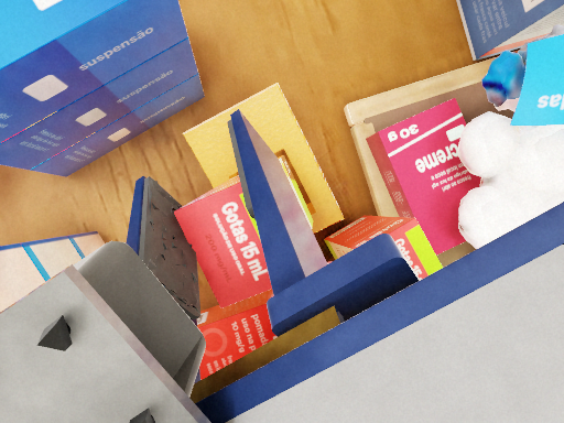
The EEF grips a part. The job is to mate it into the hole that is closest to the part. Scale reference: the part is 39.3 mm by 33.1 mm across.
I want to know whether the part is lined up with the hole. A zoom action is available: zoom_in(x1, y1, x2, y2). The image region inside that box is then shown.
zoom_in(180, 100, 410, 330)
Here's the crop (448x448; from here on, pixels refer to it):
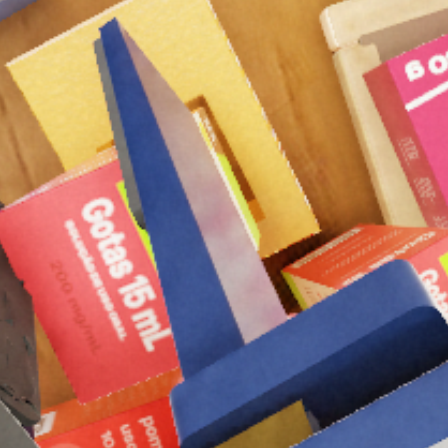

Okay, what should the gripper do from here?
Tilt the part's back end 6.0° right and 4.9° down in the image, pivoting on its leading end. Roll it 2.5° counterclockwise, as seen from its back end. Move the part 0.8 mm right and 1.5 mm up in the image. Then push it straight in.

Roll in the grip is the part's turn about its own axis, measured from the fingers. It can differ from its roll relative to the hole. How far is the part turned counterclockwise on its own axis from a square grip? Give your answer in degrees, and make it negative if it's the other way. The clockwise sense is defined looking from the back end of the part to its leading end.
-9.1
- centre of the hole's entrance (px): (181, 183)
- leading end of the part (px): (178, 194)
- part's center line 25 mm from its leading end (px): (165, 212)
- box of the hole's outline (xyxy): [94, 93, 266, 269]
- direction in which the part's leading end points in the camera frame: [0.11, -0.20, 0.97]
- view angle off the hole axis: 14.5°

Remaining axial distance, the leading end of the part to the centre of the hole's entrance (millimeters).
Hard to tell when looking along the axis: probably 0 to 10 mm. A side view would help.
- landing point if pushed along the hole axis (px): (179, 189)
